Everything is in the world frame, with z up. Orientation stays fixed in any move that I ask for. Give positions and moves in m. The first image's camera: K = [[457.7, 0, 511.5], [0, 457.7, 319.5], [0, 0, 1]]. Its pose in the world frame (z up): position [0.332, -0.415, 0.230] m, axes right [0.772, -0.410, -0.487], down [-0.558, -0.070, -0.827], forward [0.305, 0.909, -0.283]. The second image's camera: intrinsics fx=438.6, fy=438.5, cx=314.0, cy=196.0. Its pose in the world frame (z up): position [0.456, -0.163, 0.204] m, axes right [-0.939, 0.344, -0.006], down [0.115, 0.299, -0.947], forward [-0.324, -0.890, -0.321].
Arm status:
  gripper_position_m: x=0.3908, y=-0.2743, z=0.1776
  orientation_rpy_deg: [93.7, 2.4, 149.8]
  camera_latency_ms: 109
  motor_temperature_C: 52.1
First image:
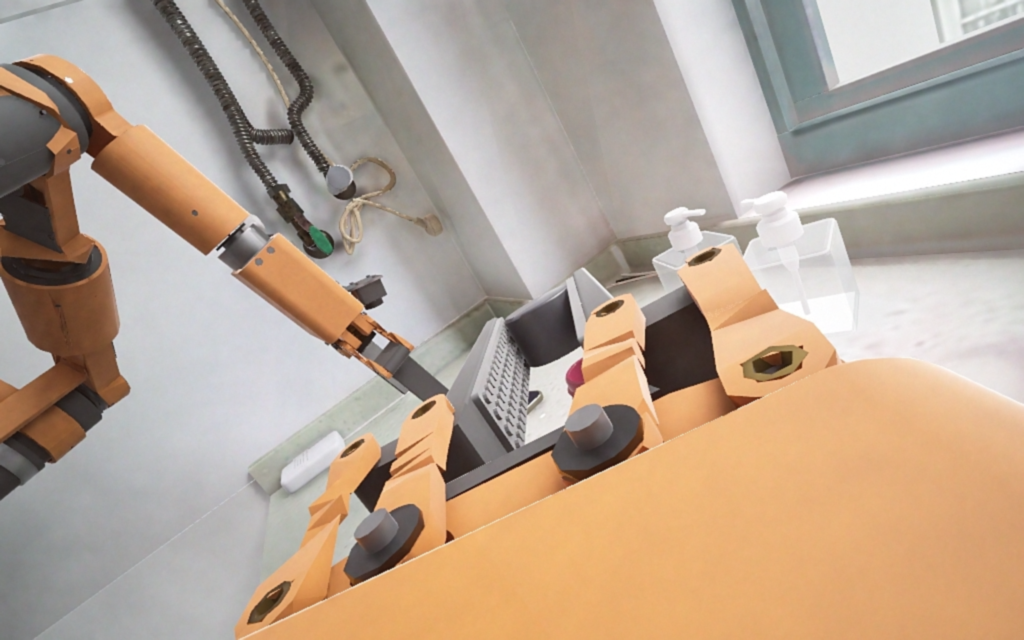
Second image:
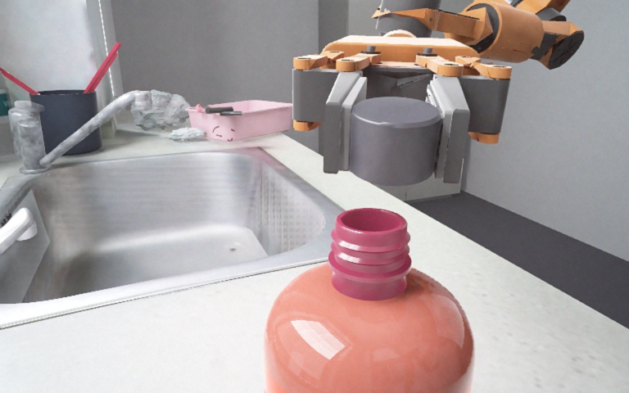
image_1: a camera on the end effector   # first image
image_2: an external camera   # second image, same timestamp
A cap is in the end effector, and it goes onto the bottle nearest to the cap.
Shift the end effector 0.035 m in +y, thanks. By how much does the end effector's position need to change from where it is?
x=0.0000, y=0.0350, z=0.0000
